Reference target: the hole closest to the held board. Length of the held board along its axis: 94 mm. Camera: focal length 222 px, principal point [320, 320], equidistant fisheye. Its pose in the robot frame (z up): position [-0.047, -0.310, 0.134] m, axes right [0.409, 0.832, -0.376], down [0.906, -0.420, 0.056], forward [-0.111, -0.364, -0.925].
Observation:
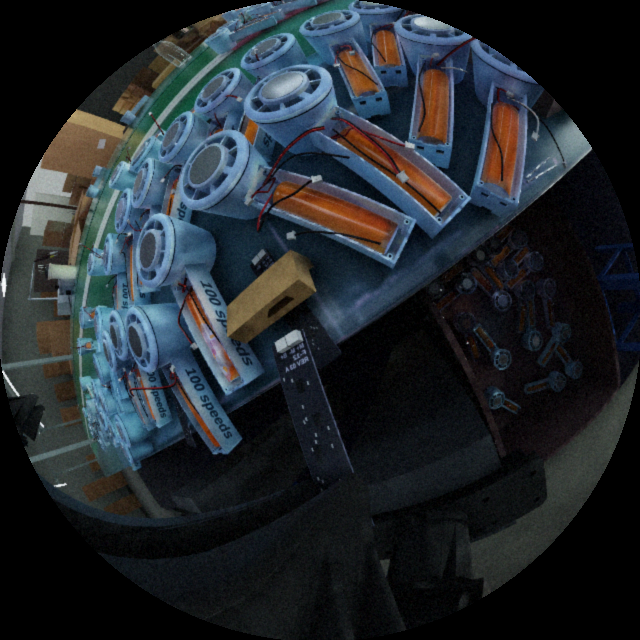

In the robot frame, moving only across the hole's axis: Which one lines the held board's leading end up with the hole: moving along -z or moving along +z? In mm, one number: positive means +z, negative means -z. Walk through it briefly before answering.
Move right ≈ 0.1 mm, along [0.19, 0.82, -0.53]
Move farther from the camera ≈ 6.0 mm, along [0.44, -0.56, -0.70]
z: 0.1 × -0.53 + 6.0 × -0.7 = -4.3 mm
So: -4.3
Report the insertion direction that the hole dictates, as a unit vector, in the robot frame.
[-0.88, -0.10, -0.47]
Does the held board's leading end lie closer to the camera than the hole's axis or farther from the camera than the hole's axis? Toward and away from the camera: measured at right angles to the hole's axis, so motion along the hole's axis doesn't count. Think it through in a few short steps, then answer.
Leading end at [283, 337], hole at [277, 307]
Gap along the axis ≈ 23.9 mm
Pushed straight in, it lands at [276, 299]
Its miss has a component of 7.3 px closer to the camera
Scale that way ≈ 1.23 px/mm
Offset = 7.3 / 1.23 = 5.9 mm
So: Closer
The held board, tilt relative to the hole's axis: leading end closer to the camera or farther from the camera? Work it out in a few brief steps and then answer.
If it were straight, the held board would be seen about 57° from end-on
It's seen about 66° from end-on
Its tail end leans 66 - 57 = 9° farther from the camera, so its leading end points closer to the camera
So: Closer
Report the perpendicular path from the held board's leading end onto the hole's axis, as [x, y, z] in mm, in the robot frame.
[2.6, -3.3, -4.2]
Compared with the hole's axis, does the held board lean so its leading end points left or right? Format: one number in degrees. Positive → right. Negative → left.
-4
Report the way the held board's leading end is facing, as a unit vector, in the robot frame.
[-0.94, -0.07, -0.33]
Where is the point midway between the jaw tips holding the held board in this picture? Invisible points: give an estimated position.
[333, 482]
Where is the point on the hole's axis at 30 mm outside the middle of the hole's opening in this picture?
[287, 354]
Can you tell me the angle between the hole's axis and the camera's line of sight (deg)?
49
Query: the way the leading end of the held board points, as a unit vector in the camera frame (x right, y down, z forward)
[-0.32, -0.84, 0.43]
